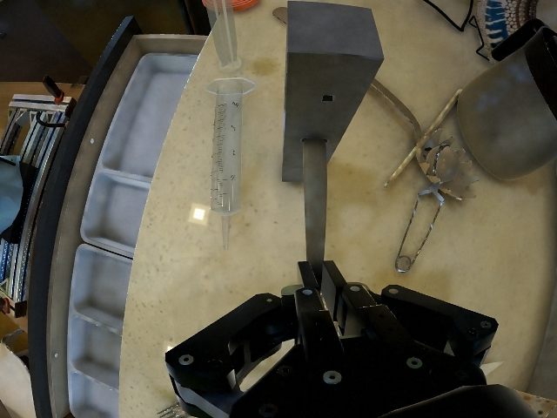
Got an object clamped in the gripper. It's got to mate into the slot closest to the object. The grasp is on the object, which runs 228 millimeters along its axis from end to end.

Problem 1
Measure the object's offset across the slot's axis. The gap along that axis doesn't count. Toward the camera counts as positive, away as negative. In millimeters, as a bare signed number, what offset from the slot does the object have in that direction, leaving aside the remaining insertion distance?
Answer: 4.0
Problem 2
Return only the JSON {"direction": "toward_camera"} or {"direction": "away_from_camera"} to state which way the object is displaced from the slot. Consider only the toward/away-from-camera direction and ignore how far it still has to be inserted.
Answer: {"direction": "toward_camera"}
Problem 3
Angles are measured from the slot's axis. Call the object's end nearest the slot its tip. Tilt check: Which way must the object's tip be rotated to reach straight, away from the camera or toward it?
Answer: The tip must be rotated 9° away from the camera.
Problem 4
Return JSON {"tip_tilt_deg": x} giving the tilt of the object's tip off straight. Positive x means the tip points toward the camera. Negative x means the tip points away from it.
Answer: {"tip_tilt_deg": 9}
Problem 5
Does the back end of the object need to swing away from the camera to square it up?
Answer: No
